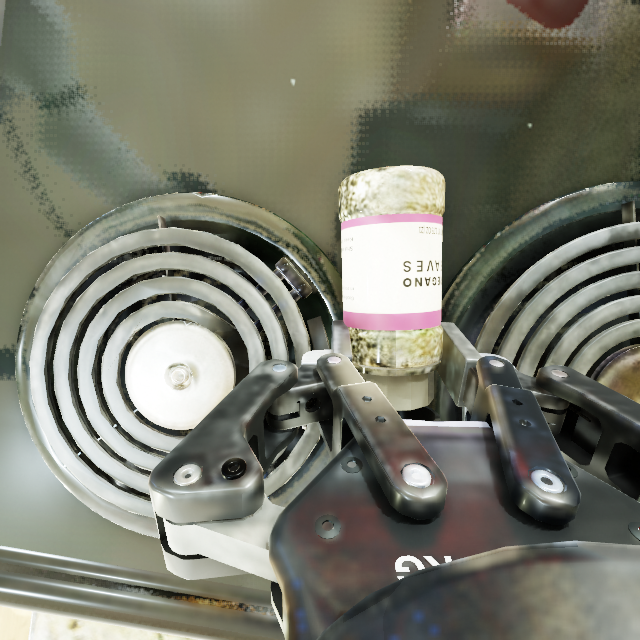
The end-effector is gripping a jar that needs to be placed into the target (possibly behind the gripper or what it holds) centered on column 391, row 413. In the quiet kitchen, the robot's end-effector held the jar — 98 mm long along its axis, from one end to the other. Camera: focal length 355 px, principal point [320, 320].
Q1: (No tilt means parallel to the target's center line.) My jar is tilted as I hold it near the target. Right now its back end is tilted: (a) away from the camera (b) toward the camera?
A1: b
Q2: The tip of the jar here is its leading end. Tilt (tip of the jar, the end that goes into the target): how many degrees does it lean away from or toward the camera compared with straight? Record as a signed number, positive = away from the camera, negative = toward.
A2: 3°
